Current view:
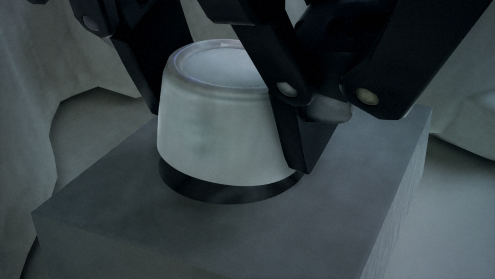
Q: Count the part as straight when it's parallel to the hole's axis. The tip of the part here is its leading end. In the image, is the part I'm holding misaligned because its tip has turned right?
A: No
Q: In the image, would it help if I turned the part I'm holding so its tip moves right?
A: Yes
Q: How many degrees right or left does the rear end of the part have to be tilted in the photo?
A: 8° left.
